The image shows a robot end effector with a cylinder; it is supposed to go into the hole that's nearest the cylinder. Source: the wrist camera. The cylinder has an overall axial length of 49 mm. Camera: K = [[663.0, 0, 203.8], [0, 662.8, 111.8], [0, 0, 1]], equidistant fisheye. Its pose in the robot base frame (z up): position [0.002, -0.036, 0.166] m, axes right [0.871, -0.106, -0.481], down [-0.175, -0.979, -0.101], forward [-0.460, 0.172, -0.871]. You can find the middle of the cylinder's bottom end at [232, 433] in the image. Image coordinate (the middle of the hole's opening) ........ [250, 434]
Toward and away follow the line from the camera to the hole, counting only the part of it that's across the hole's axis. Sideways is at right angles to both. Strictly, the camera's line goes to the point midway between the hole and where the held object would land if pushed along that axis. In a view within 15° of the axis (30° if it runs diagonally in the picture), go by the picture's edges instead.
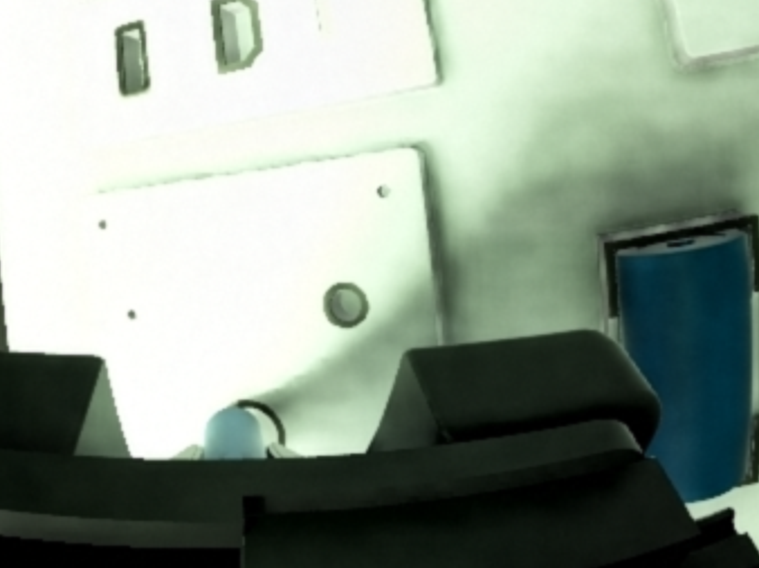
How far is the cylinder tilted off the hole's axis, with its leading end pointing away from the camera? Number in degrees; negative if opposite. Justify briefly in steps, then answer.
Leading end at [232, 433]
20 mm back along its center line: [234, 454]
If it were straight, that would be at [198, 457]
The difference has a component of 25.0 px nearer to the camera
At about 3.18 px/mm, that's 25.0 / 3.18 = 7.9 mm
Its tail end leans asin(7.9 / 20) = 23° that way, so its leading end points further from the camera
Answer: +23

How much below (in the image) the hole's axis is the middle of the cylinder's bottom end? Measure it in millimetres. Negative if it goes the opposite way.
-3.5

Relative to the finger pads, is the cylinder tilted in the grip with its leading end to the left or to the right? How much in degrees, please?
0 degrees

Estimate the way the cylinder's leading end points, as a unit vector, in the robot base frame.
[-0.46, -0.03, -0.89]

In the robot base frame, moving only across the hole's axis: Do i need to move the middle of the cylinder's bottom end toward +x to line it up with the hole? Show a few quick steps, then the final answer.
Move toward the bottom of the picture ≈ 3.5 mm, along [0.58, -0.82, 0.00]
Move further from the camera ≈ 0.4 mm, along [-0.82, -0.58, 0.00]
x: 3.5 × 0.58 + 0.4 × -0.82 = 1.7 mm
Answer: yes

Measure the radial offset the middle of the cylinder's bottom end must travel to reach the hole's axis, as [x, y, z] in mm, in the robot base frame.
[1.7, -3.1, 0.0]
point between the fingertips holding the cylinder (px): [231, 457]
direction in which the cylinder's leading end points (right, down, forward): [0.03, 0.20, 0.98]
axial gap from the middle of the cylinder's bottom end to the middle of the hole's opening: 7.6 mm
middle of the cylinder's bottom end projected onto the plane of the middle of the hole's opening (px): [244, 425]
